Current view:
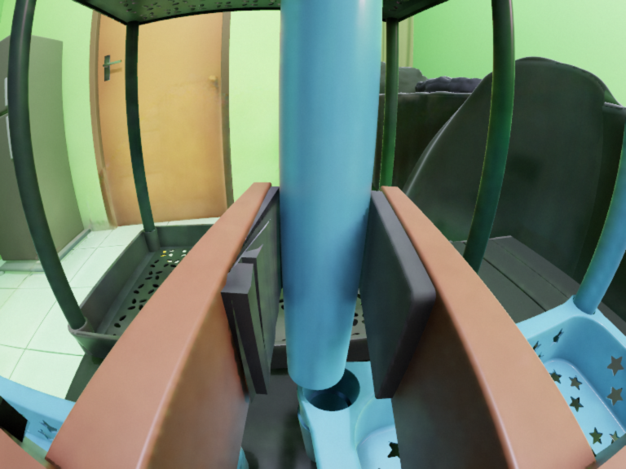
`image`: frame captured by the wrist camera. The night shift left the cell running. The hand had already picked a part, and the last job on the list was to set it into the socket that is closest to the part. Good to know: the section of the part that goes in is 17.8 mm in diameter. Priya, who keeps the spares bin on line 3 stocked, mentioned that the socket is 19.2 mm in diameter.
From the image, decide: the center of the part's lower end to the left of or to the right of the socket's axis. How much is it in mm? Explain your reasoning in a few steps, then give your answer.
Lower end at (315, 370), socket at (331, 386)
Gap along the axis ≈ 9.7 mm
Pushed straight in, it lands at (314, 386)
Its miss has a component of 16.4 px to the left
Scale that way ≈ 2.95 px/mm
Offset = 16.4 / 2.95 = 5.6 mm
Final answer: Left, 5.6 mm

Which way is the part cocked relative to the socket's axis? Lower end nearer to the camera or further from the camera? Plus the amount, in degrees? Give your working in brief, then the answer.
If it were straight, the part would be seen about 36° from end-on
It's seen about 40° from end-on
Its top leans 40 - 36 = 4° further from the camera, so its lower end points nearer to the camera
Final answer: Nearer, 4°

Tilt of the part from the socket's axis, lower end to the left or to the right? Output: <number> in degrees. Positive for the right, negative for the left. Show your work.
Lower end at (315, 370)
50 mm back along its center line: (323, 217)
If it were straight, that would be at (323, 222)
The difference has a component of 0.2 px to the left
At about 4.66 px/mm, that's 0.2 / 4.66 = 0.0 mm
Its top leans asin(0.0 / 50) = 0° that way
Final answer: 0

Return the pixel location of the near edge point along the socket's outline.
(329, 410)

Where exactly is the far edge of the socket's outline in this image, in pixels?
(332, 364)

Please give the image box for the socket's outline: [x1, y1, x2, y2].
[302, 364, 359, 410]

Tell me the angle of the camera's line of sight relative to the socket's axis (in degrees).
33°

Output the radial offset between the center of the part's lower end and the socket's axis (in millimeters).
5.6 mm
